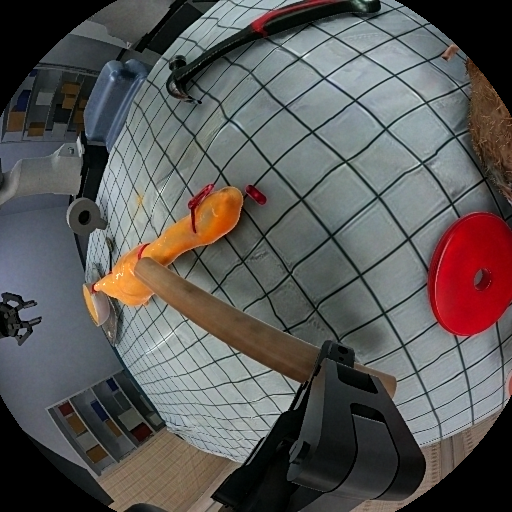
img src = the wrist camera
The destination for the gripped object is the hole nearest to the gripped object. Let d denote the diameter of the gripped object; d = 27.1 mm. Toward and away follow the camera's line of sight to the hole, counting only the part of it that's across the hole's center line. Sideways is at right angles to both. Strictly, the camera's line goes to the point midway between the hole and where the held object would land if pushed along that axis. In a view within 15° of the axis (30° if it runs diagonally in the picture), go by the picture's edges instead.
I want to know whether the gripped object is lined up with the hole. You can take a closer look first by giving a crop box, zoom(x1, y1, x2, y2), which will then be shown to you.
zoom(60, 150, 250, 340)
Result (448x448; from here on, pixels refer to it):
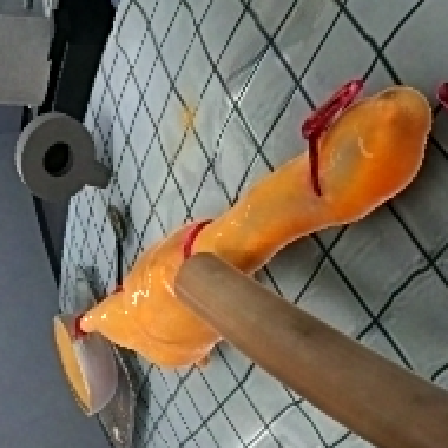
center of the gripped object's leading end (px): (198,279)
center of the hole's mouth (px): (58,159)
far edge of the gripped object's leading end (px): (216,292)
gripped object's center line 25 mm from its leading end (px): (229,302)
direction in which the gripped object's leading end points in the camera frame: [-0.86, -0.34, 0.39]
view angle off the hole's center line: 18 degrees
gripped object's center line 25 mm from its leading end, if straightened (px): (229,302)
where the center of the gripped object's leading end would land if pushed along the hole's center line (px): (60,161)
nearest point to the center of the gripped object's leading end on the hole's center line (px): (196,277)
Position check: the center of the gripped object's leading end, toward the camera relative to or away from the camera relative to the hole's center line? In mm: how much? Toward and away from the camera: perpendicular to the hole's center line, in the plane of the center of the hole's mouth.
Hard to tell from this view: probably between 1.0 mm toward and 9.0 mm away. A closer look or another angle would help.
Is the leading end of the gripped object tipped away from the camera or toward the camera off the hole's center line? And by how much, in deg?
1 degree toward
